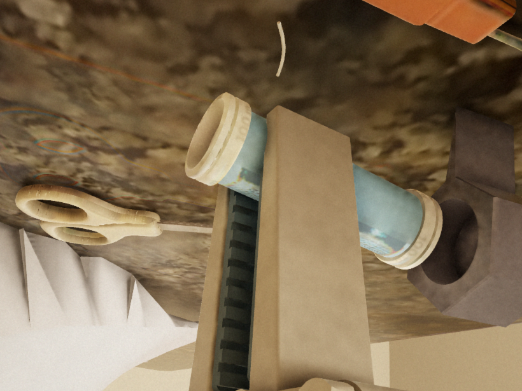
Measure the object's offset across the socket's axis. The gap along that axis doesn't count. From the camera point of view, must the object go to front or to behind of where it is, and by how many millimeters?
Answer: To front, 7.1 mm
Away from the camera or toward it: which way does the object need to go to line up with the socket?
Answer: toward
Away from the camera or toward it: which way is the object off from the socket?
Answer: away
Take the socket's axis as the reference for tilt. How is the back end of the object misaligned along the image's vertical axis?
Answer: Tilted up
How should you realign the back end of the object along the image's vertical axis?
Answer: Tilt it down
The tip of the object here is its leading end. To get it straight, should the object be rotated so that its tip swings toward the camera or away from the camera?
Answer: Toward the camera
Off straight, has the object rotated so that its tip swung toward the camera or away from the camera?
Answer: Away from the camera
